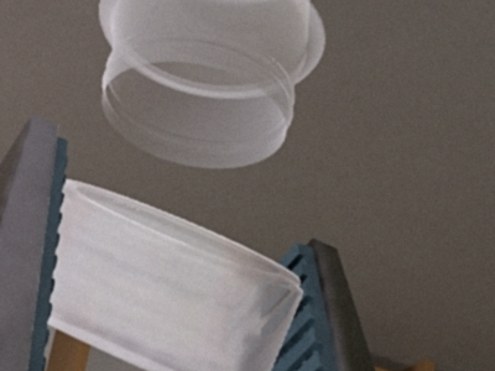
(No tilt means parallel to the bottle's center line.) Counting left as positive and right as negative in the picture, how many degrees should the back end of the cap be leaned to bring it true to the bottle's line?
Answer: -10.3°
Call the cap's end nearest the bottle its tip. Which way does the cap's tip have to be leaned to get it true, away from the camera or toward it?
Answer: Away
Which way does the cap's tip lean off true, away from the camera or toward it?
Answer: Toward
